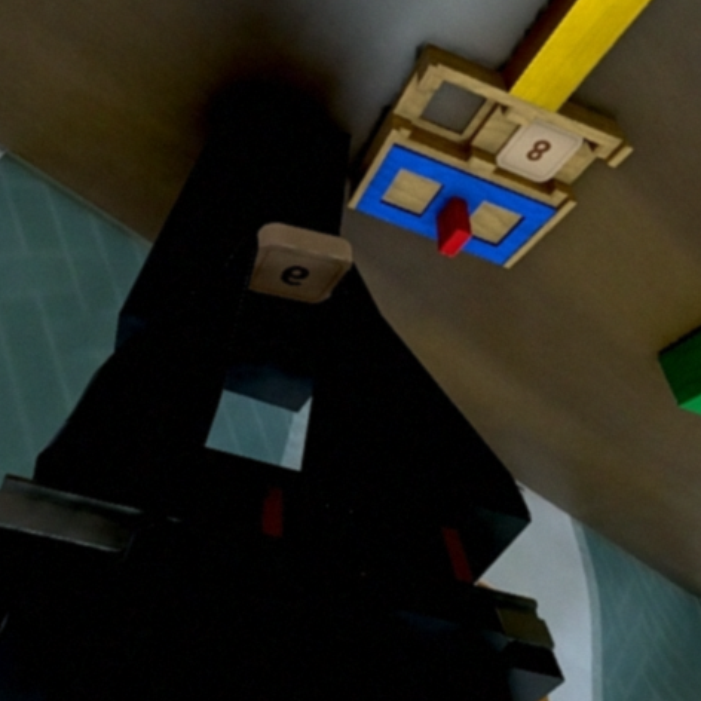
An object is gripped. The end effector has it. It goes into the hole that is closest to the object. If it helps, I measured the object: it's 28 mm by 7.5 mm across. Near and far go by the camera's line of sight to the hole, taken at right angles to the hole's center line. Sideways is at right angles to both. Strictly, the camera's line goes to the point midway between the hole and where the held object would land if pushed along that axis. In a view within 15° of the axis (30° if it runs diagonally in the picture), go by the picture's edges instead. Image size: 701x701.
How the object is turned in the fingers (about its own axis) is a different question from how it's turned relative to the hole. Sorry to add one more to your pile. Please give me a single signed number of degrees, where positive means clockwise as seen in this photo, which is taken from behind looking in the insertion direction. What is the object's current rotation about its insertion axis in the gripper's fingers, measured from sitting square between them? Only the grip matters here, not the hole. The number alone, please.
-6
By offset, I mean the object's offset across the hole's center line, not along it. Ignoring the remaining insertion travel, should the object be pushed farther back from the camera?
No.
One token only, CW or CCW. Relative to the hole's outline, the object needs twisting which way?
CW
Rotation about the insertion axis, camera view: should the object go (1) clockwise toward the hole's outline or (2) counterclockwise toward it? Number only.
1
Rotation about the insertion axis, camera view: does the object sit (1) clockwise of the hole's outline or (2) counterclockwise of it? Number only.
2
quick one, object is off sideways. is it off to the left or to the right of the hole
to the right
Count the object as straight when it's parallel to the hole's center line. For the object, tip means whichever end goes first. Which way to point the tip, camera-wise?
Toward the camera.
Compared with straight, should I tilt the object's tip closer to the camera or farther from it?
Closer to the camera.
